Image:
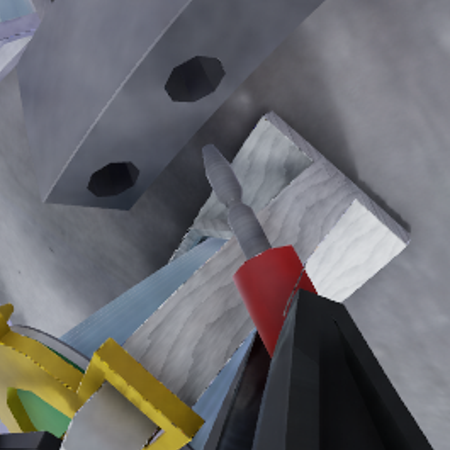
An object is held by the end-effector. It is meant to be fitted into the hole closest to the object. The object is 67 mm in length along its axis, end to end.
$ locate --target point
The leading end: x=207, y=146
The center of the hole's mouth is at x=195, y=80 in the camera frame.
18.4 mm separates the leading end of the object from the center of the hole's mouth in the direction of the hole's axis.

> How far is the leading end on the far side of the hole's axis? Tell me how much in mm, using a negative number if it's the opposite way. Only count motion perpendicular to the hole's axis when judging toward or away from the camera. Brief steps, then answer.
Leading end at x=207, y=146, hole at x=195, y=80
Gap along the axis ≈ 18.4 mm
Pushed straight in, it lands at x=182, y=93
Its miss has a component of 6.6 px away from the camera
Scale that way ≈ 2.58 px/mm
Offset = 6.6 / 2.58 = 2.6 mm
Final answer: 2.6

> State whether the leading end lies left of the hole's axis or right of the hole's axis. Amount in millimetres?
Left, 4.3 mm
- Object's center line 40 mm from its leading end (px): x=280, y=296
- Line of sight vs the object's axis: 56 deg
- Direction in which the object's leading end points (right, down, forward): [-0.47, -0.83, 0.29]
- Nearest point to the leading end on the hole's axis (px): x=221, y=132
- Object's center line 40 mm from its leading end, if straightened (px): x=280, y=295
